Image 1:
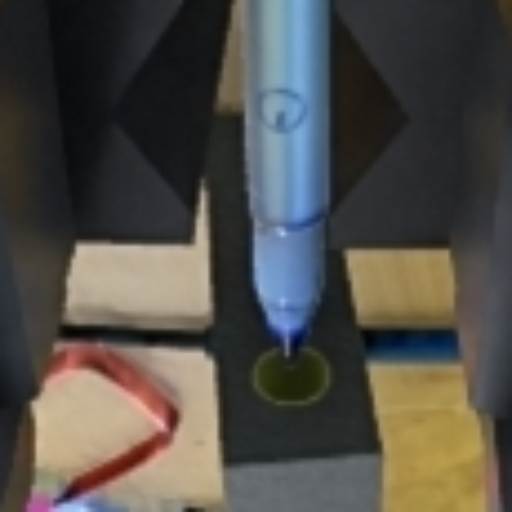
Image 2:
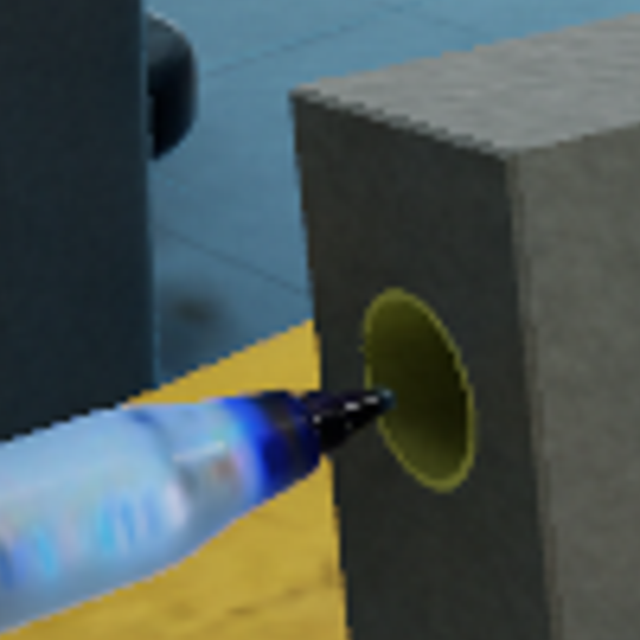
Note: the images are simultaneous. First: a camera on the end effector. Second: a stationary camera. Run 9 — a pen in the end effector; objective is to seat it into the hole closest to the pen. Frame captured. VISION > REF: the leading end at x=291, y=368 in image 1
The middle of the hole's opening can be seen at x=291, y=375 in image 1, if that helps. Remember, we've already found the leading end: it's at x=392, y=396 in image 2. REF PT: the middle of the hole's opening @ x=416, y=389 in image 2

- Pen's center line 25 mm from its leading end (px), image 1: x=289, y=228
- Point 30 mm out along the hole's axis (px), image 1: x=287, y=220
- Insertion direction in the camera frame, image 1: [-0.02, 0.84, 0.54]
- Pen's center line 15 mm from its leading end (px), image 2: x=150, y=484
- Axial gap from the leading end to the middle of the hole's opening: 1.6 mm
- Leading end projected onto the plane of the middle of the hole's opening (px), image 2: x=417, y=389
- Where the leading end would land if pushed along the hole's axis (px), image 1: x=291, y=375
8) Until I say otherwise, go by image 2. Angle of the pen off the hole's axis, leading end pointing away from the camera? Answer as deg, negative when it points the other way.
-3
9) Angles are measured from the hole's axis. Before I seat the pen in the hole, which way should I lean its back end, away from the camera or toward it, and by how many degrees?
Toward the camera, by 3 degrees.
